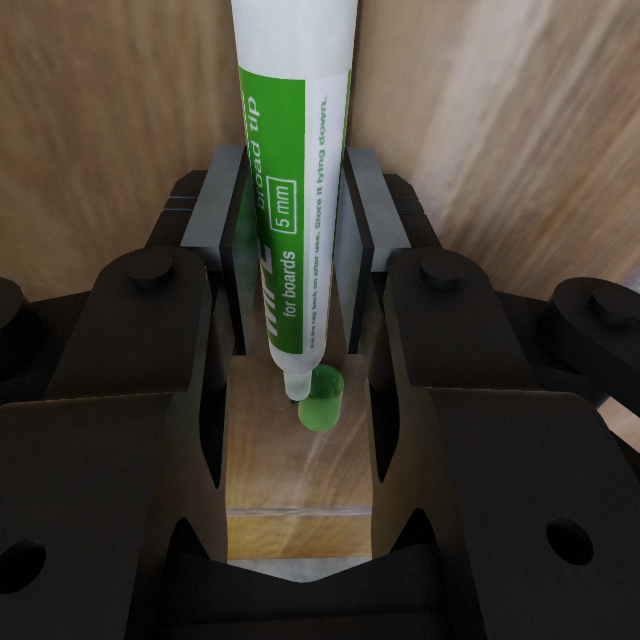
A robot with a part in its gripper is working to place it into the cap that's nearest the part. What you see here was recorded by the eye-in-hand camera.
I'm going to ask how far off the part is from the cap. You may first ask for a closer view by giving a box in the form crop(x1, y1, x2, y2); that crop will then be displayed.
crop(210, 310, 380, 480)
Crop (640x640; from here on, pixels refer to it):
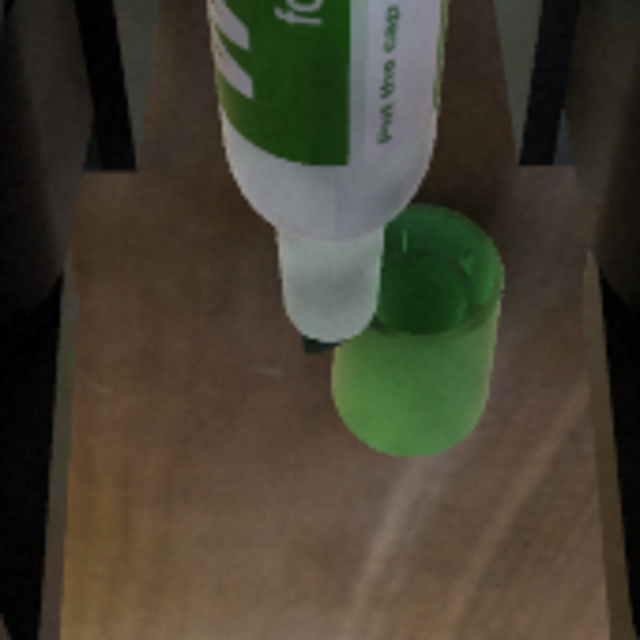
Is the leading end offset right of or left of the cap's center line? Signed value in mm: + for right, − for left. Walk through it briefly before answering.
Leading end at (321, 347), cap at (422, 271)
Gap along the axis ≈ 2.0 mm
Pushed straight in, it lands at (321, 357)
Its miss has a component of 95.8 px left
Scale that way ≈ 10.65 px/mm
Offset = 95.8 / 10.65 = 9.0 mm
=> -9.0
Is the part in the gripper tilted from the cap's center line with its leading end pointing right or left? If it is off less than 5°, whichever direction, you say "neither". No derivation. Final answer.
neither
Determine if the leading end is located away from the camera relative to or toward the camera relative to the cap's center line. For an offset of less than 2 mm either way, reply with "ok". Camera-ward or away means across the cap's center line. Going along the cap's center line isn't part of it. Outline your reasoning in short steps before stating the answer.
Leading end at (321, 347), cap at (422, 271)
Gap along the axis ≈ 2.0 mm
Pushed straight in, it lands at (321, 357)
Its miss has a component of 91.7 px toward the camera
Scale that way ≈ 9.51 px/mm
Offset = 91.7 / 9.51 = 9.6 mm
=> Toward
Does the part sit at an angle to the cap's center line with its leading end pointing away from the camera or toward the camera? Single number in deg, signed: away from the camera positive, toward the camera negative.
-4
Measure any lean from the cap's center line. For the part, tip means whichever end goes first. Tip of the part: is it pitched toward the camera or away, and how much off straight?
Toward, 4°
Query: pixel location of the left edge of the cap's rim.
(352, 267)
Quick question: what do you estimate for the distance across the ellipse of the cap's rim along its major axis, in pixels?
140
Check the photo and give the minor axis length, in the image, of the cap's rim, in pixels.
122
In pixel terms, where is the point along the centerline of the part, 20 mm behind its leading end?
(319, 214)
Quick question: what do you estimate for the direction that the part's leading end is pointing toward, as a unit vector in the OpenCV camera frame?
[-0.04, 0.69, 0.72]
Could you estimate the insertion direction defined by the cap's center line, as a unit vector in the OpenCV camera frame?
[-0.05, 0.63, 0.77]
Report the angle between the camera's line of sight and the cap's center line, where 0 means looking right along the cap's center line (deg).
30
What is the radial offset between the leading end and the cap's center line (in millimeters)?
13.2
